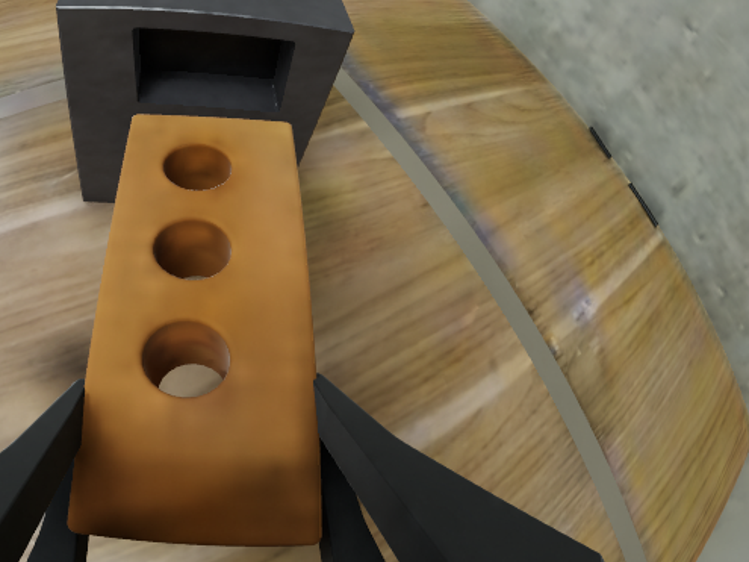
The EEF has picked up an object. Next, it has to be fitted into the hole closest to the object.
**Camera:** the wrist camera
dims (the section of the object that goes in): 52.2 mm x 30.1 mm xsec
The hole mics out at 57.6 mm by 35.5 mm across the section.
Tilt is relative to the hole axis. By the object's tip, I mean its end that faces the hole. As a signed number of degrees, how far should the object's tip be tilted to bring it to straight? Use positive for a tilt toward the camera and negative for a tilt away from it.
+5.4°
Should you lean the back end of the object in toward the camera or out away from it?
away
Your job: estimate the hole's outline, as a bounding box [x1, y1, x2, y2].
[132, 27, 301, 113]
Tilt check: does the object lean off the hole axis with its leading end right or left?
right
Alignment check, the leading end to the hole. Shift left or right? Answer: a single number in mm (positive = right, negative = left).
1
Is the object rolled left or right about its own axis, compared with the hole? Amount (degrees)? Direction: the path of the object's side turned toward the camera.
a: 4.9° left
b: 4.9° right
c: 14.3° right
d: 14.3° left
a
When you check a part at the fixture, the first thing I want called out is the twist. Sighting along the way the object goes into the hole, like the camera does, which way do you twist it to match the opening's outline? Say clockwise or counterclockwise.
clockwise
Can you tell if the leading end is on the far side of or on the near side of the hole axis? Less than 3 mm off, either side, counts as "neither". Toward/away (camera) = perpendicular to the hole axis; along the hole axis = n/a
far side
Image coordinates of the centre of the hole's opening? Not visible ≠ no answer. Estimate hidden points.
[212, 72]
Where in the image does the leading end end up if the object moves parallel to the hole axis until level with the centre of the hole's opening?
[211, 90]
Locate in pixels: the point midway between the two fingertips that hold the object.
[199, 398]
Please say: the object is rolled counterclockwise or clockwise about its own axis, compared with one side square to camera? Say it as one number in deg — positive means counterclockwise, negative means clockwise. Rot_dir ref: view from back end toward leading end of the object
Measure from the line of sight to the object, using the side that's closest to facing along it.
-0.8
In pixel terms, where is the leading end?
[213, 149]
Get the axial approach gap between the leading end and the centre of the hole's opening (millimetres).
29
